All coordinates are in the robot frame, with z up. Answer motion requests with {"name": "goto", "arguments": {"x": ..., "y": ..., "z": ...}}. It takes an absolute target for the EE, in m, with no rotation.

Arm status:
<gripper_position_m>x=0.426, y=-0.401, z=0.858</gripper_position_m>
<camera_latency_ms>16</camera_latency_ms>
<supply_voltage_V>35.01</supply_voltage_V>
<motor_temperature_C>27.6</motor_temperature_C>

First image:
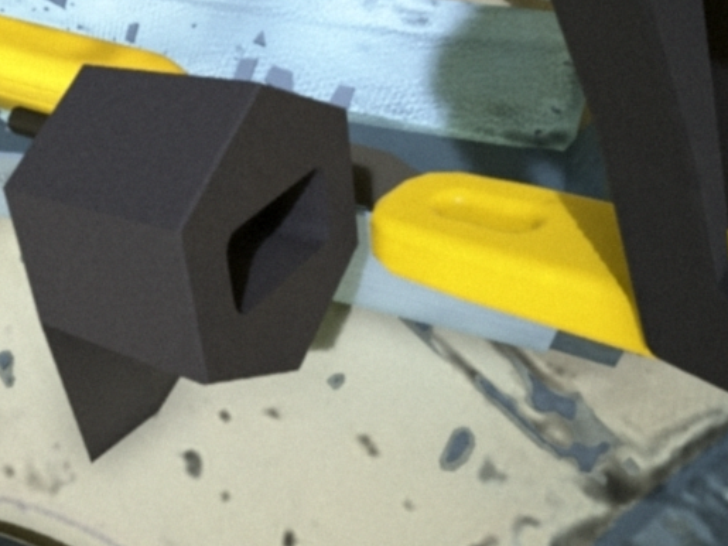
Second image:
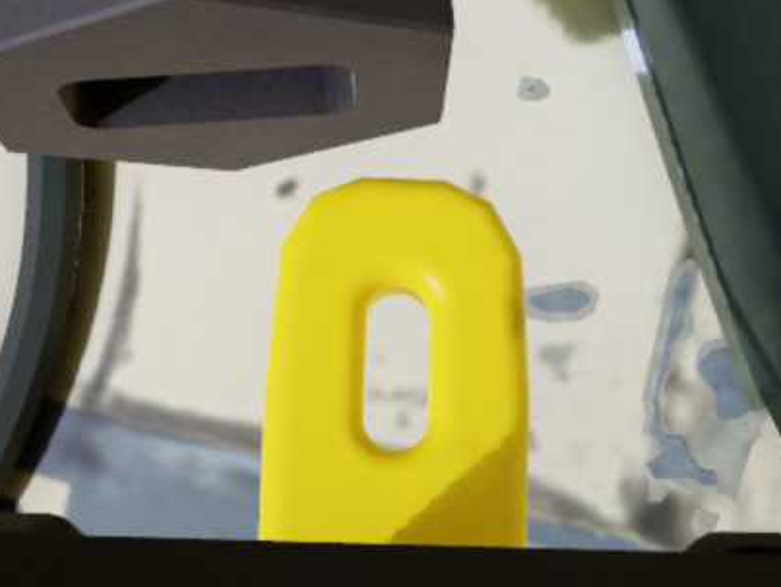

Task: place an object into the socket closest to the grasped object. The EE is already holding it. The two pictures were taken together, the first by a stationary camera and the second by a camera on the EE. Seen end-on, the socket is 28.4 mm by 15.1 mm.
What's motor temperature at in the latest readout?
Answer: 27.6 C
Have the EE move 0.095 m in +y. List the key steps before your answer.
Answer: Now at x=0.426, y=-0.401, z=0.858
Move by x=0.000, y=0.095, z=0.000
x: 0.426 + 0.000 = 0.426
y: -0.401 + 0.095 = -0.306
z: 0.858 + 0.000 = 0.858
Answer: {"name": "goto", "arguments": {"x": 0.426, "y": -0.306, "z": 0.858}}
